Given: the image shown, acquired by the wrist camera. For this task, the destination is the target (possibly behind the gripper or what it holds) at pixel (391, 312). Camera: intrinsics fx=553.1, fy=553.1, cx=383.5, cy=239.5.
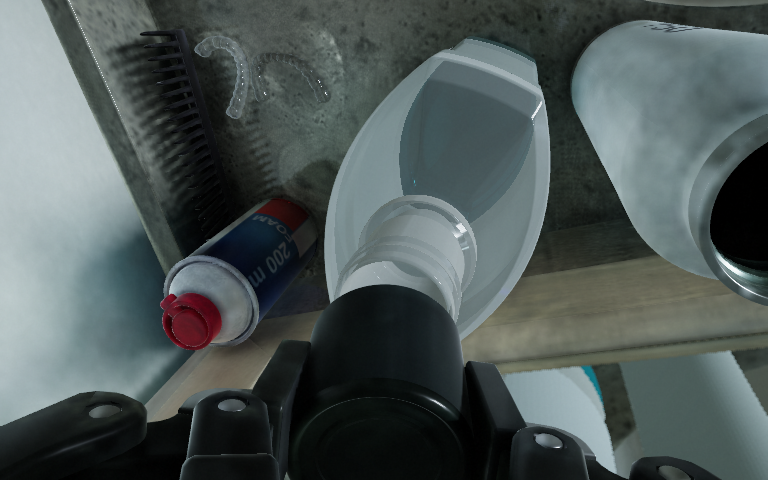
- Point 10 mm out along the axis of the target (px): (383, 331)
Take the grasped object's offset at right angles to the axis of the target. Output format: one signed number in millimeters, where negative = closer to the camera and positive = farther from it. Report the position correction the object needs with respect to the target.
-7.5
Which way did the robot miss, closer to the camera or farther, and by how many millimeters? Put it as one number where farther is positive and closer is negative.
+7.5 mm
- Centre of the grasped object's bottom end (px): (385, 348)
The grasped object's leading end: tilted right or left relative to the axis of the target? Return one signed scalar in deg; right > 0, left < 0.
-10
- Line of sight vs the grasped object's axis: 36 degrees
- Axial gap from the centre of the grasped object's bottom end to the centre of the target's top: 0.0064 m
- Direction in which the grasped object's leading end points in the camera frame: [0.04, -0.41, 0.91]
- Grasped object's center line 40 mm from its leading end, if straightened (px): (344, 454)
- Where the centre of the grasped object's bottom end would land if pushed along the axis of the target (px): (390, 335)
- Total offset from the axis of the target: 0.0078 m
